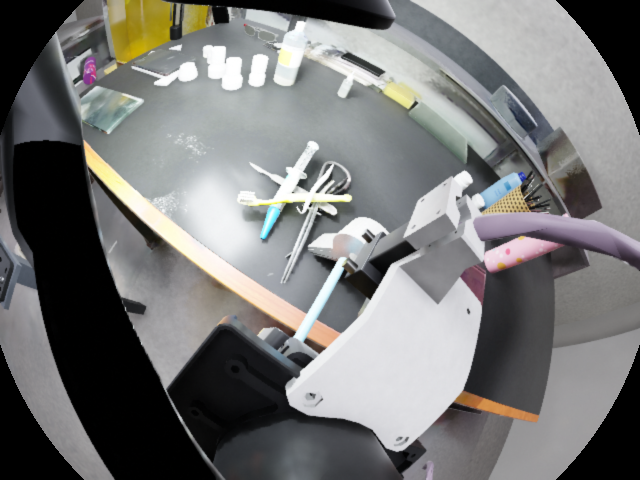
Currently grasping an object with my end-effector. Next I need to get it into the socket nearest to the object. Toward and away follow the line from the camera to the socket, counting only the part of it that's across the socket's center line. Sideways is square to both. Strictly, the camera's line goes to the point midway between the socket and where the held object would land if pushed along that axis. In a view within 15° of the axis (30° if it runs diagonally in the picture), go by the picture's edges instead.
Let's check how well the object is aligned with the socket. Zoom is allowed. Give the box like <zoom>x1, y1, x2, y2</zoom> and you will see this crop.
<zoom>300, 200, 400, 300</zoom>
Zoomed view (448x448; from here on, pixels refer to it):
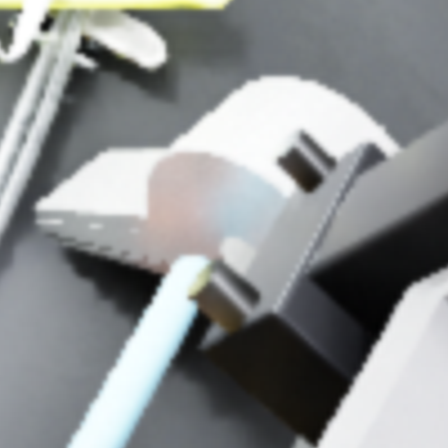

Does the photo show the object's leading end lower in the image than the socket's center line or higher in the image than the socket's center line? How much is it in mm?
Higher, 6.7 mm

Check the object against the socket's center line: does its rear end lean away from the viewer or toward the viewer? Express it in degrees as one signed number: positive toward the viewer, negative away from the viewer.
16

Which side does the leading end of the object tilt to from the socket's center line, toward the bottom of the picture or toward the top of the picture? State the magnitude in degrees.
Up, 14°

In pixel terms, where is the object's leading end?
(196, 267)

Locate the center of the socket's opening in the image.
(245, 263)

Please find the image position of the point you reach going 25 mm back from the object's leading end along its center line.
(153, 345)

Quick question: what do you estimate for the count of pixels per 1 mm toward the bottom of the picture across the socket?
4.6

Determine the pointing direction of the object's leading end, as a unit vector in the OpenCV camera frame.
[0.42, -0.57, 0.71]

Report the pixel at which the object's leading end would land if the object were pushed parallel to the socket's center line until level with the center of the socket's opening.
(217, 247)

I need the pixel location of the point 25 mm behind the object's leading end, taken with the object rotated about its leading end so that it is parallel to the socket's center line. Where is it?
(118, 339)

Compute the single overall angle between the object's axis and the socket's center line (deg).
21°
